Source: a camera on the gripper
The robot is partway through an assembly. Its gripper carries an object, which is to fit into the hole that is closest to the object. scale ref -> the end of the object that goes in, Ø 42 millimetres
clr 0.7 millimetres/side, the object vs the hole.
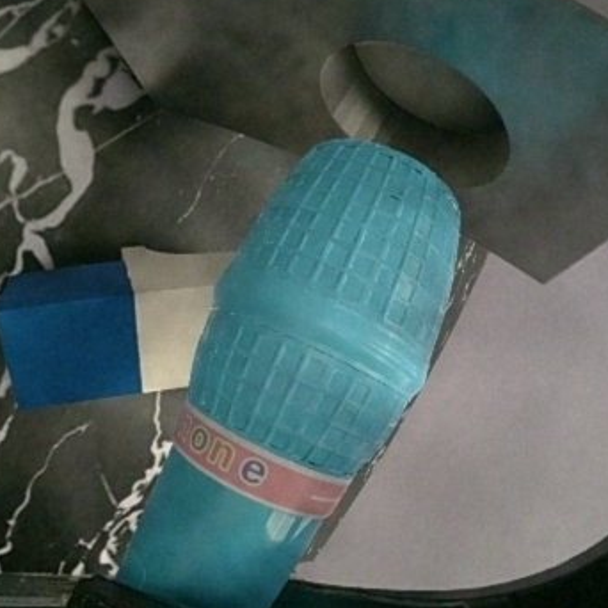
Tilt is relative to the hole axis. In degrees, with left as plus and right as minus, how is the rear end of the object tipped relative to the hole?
-5.2°

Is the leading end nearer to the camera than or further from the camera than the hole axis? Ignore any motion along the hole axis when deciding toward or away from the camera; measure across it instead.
Further
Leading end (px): (385, 183)
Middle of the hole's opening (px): (411, 121)
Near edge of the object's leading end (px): (406, 147)
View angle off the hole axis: 53.3°
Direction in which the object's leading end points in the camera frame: [0.43, -0.90, -0.04]
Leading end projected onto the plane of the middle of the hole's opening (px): (407, 143)
